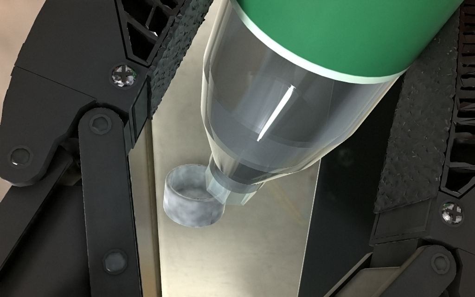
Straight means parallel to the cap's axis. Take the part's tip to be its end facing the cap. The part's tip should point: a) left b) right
b

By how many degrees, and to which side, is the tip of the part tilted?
10° to the left

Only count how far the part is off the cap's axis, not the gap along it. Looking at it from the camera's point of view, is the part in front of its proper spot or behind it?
front

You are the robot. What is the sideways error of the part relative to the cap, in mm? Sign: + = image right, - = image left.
+14.5 mm

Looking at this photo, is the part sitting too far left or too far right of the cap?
It's sitting too far right.

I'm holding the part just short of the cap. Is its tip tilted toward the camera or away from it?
Away from the camera.

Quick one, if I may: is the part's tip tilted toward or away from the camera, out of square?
Away
